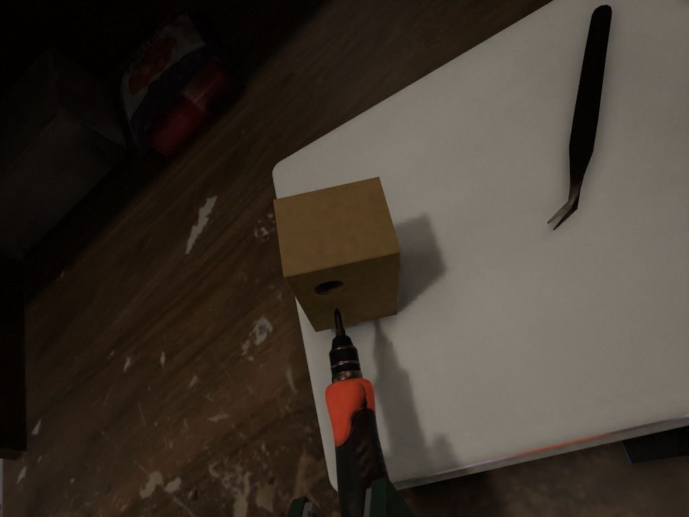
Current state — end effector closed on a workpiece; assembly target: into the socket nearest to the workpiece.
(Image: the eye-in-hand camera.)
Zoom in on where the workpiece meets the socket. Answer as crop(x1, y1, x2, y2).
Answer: crop(250, 260, 400, 410)
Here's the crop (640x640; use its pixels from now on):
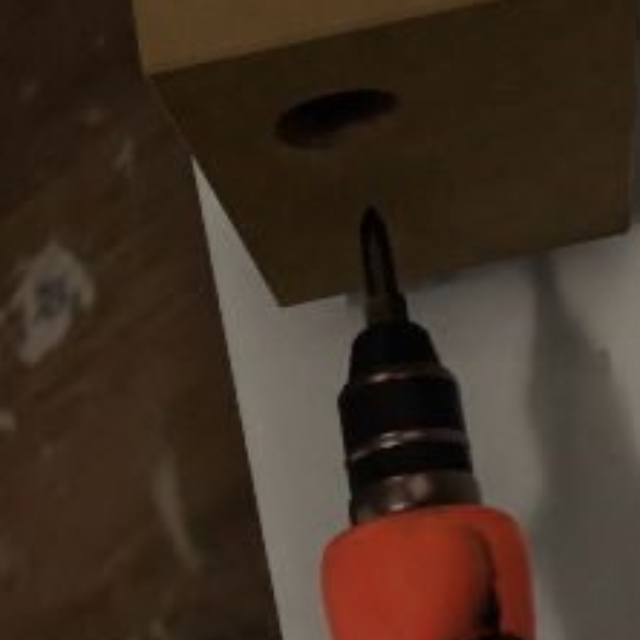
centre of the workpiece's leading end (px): (369, 208)
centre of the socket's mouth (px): (341, 120)
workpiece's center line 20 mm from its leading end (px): (400, 409)
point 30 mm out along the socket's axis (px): (407, 465)
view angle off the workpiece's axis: 65 degrees
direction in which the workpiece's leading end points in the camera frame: [-0.15, -0.84, 0.53]
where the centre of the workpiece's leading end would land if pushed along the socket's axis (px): (367, 194)

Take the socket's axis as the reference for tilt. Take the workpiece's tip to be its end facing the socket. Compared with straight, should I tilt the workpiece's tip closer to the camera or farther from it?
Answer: Closer to the camera.

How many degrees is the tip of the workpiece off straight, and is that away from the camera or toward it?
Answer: 5°, away from the camera

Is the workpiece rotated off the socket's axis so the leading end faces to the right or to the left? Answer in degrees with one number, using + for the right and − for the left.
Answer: 2

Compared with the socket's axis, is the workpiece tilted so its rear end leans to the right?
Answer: no

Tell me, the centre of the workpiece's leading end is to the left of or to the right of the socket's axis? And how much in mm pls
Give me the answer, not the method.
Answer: 1 mm right

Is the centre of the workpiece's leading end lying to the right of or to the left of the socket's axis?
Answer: right

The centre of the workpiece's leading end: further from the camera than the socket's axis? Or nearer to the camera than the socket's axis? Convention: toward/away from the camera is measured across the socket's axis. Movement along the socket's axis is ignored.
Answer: further
